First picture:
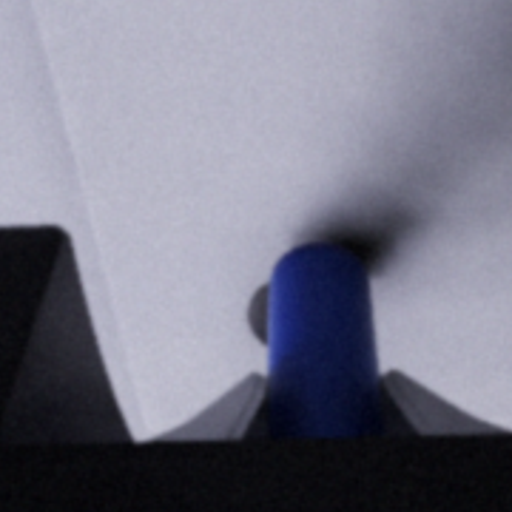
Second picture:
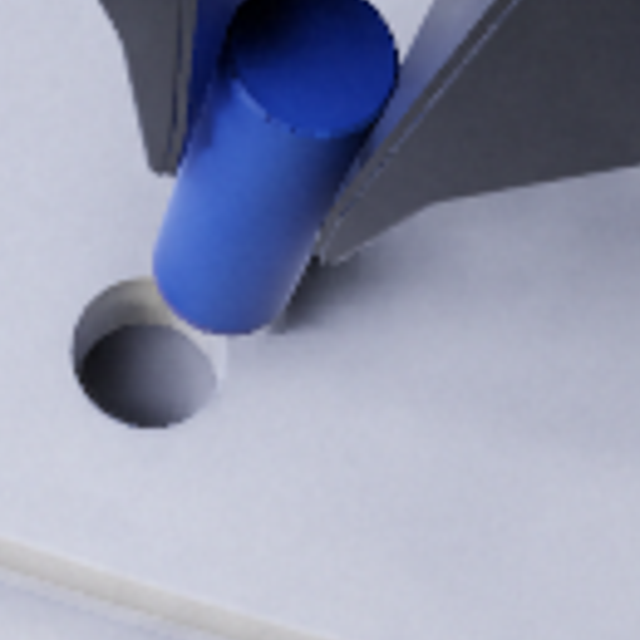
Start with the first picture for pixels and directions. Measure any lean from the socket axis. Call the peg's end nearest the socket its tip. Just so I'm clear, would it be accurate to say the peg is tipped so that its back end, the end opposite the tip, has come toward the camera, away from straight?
Yes
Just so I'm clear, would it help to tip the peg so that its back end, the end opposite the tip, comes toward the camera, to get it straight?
No
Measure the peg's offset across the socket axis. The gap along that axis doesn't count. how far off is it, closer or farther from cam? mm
closer, 11.1 mm
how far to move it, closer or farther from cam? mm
farther, 11.1 mm
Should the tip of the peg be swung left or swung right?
It should be swung right.
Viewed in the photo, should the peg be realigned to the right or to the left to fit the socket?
Left
